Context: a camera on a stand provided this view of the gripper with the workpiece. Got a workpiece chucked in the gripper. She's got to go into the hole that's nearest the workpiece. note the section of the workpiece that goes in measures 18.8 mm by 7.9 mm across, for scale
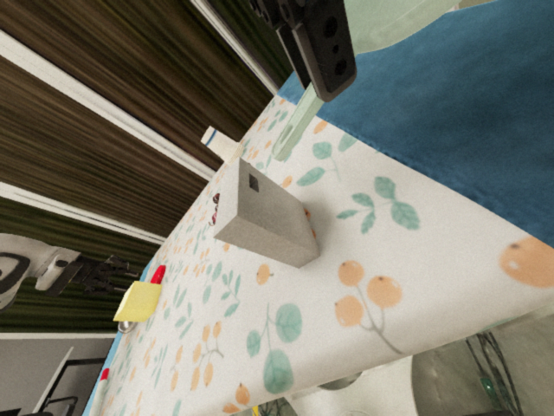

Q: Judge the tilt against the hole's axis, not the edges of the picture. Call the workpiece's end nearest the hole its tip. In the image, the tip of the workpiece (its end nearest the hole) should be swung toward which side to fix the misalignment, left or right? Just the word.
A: left

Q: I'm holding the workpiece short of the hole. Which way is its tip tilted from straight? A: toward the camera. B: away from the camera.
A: B

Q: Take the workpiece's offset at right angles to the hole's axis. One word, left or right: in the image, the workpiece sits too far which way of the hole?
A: left

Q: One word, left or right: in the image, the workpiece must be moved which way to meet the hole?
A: right

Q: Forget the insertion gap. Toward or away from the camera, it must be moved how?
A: Toward the camera

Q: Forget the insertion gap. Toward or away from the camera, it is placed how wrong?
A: Too far away from the camera

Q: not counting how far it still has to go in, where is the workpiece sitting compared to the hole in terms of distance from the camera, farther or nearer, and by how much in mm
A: farther, 4 mm
